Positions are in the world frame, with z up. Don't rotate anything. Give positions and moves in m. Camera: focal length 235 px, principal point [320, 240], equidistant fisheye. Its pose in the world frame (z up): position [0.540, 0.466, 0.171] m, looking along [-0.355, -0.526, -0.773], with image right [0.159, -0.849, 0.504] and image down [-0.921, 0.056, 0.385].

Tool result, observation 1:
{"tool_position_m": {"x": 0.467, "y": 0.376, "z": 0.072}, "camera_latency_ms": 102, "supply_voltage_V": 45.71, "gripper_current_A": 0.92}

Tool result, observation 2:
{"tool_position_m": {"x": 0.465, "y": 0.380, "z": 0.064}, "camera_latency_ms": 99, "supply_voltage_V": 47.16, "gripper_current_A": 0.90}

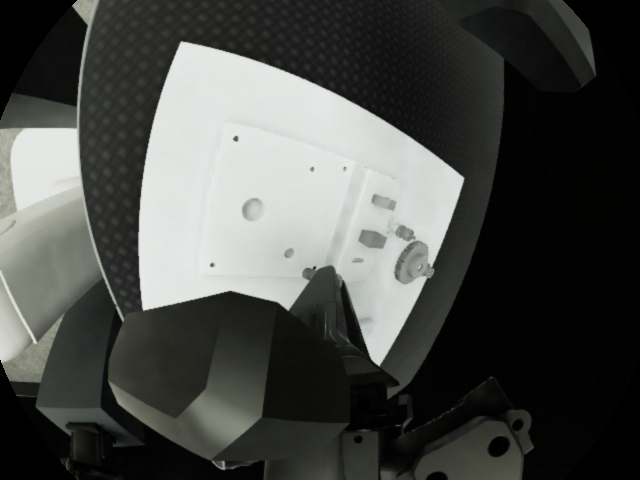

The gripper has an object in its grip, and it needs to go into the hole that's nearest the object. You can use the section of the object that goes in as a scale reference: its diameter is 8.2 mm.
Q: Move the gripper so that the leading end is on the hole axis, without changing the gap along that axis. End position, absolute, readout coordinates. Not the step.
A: {"x": 0.465, "y": 0.379, "z": 0.064}
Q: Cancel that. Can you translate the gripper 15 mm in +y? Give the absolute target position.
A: {"x": 0.465, "y": 0.395, "z": 0.064}
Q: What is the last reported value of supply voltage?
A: 47.16 V
